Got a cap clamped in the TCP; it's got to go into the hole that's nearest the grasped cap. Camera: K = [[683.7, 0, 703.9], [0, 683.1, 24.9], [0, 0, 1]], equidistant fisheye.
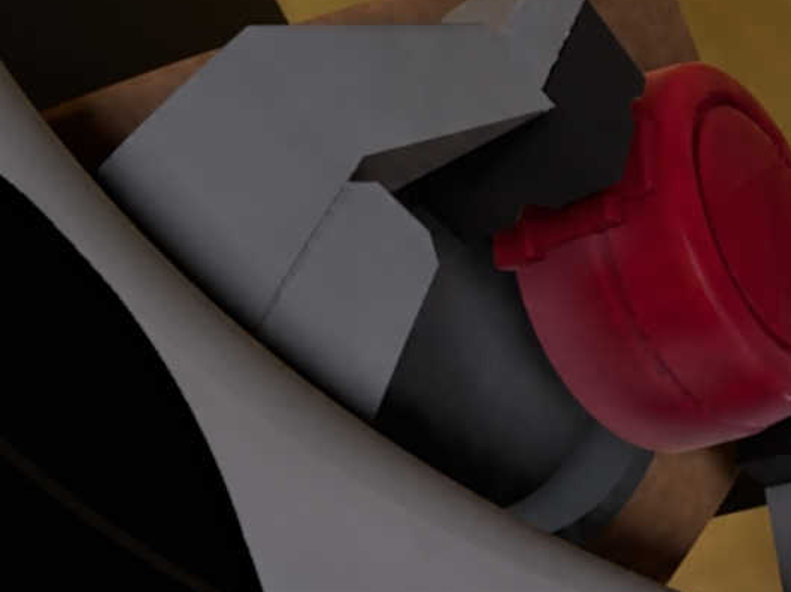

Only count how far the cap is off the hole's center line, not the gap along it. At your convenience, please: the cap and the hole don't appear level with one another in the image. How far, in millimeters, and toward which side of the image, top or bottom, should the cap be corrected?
Toward the bottom, 9.4 mm
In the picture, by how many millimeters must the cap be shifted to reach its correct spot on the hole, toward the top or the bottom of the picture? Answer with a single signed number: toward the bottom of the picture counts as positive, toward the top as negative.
+9.4 mm
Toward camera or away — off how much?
10.7 mm away from the camera.
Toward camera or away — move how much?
10.7 mm toward the camera.
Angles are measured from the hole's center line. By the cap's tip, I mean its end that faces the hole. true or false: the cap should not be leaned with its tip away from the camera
false
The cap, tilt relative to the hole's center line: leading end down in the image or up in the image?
Down
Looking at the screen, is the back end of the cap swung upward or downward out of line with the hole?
upward
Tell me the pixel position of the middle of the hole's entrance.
[524, 350]
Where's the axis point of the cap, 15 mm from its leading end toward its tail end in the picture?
[743, 229]
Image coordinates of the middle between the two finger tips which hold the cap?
[706, 229]
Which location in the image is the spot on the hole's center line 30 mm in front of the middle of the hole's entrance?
[753, 357]
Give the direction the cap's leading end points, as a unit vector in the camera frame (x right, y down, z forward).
[-0.84, 0.45, 0.32]
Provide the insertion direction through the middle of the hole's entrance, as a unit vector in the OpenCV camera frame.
[-0.81, 0.27, 0.52]
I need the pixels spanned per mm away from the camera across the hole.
6.8
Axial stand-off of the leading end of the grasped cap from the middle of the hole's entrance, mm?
7.7 mm
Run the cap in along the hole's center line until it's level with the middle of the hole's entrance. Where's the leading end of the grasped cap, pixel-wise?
[588, 273]
